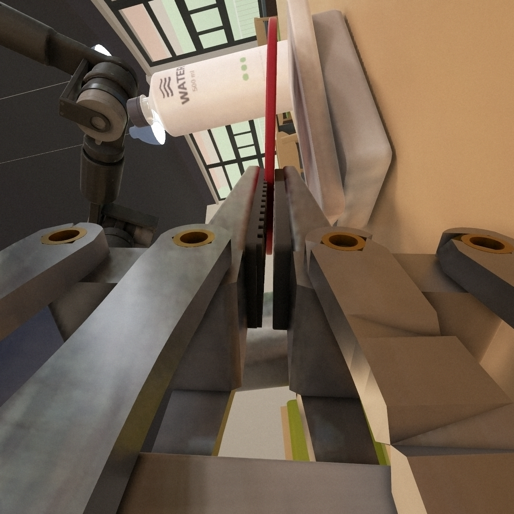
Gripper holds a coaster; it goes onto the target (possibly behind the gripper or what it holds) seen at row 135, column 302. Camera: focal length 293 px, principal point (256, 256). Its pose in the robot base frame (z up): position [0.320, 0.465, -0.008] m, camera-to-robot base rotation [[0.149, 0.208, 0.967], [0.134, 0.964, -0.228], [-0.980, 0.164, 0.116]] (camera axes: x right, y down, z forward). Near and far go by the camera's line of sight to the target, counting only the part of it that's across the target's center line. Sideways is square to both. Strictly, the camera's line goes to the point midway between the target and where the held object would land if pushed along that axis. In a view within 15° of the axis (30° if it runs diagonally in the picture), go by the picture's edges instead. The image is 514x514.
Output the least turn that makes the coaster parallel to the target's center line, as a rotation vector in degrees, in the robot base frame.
[-10, 6, 0]
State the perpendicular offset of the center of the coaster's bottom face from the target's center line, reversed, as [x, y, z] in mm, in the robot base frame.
[14.2, -14.3, 0.0]
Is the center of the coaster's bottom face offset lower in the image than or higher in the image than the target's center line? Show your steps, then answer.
Leading end at (274, 151), target at (302, 135)
Gap along the axis ≈ 15.1 mm
Pushed straight on, it lands at (308, 144)
Its miss has a component of 9.5 px down in the image
Scale that way ≈ 2.28 px/mm
Offset = 9.5 / 2.28 = 4.2 mm
=> Lower
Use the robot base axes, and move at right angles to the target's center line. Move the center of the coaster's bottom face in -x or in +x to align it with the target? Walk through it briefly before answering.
Move down in the image ≈ -4.2 mm, along [0.55, 0.84, 0.00]
Move away from the camera ≈ 19.7 mm, along [0.84, -0.55, 0.00]
x: -4.2 × 0.55 + 19.7 × 0.84 = 14.2 mm
=> +x
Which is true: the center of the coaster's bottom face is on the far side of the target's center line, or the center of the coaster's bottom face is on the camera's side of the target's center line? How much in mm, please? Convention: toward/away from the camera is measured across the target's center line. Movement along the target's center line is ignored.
Unclear from this view: probably between 33.0 mm to the camera's side and 12.0 mm to the camera's side. I'd look again from closer, or from another side.
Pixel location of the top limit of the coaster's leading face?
(277, 24)
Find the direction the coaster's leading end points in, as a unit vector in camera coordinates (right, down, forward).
[1.00, 0.02, -0.05]
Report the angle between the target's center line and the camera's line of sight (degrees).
84
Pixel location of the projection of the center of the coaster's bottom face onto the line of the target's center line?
(272, 141)
